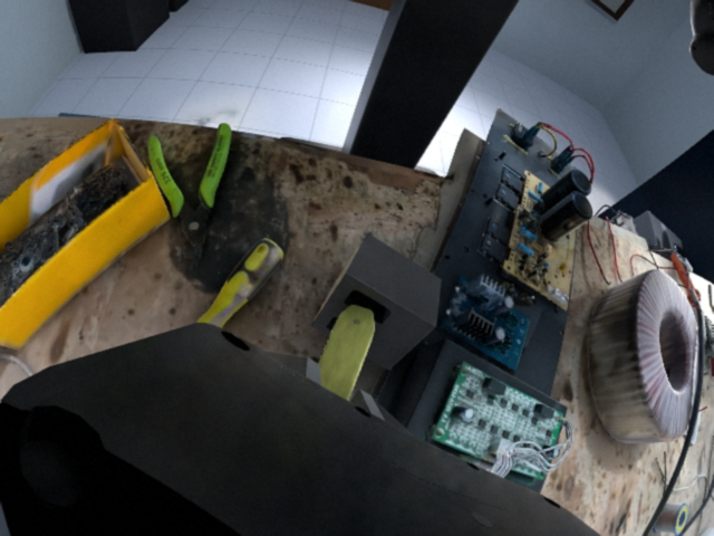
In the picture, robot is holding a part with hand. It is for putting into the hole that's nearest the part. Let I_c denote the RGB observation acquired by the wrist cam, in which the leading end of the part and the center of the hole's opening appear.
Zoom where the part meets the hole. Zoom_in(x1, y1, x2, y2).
zoom_in(310, 290, 430, 410)
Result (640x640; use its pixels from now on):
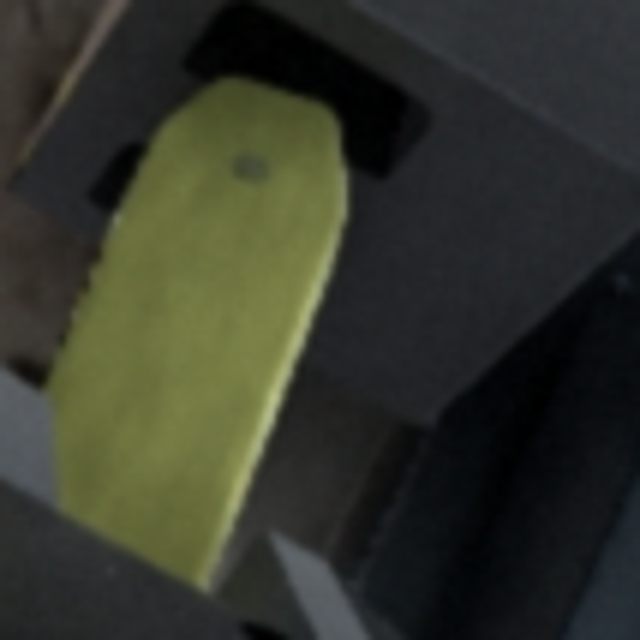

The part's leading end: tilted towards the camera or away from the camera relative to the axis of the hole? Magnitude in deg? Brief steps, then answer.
Leading end at (275, 111)
30 mm back along its center line: (188, 319)
If it were straight, that would be at (194, 311)
The difference has a component of 10.0 px away from the camera
At about 6.7 px/mm, that's 10.0 / 6.7 = 1.5 mm
Its rear end leans asin(1.5 / 30) = 3° that way, so its leading end points towards the camera
So: towards, 3°

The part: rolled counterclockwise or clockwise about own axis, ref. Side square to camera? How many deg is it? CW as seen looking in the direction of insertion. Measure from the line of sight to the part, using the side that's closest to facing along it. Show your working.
Across its leading end, its midline runs from (214, 92) to (336, 130)
Square to the camera, that would run from (216, 87) to (334, 135)
So it's rolled about 8° counterclockwise
So: counterclockwise, 8°

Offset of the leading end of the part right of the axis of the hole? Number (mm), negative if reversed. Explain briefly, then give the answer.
Leading end at (275, 111), hole at (309, 89)
Gap along the axis ≈ 2.9 mm
Pushed straight in, it lands at (282, 94)
Its miss has a component of 23.6 px left
Scale that way ≈ 9.31 px/mm
Offset = 23.6 / 9.31 = 2.5 mm
So: -2.5

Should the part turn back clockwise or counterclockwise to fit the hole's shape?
clockwise

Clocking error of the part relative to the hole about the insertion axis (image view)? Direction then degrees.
CCW 19 deg
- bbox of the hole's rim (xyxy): [186, 1, 428, 181]
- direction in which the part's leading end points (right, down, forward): [0.29, -0.57, 0.77]
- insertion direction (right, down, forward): [0.26, -0.53, 0.80]
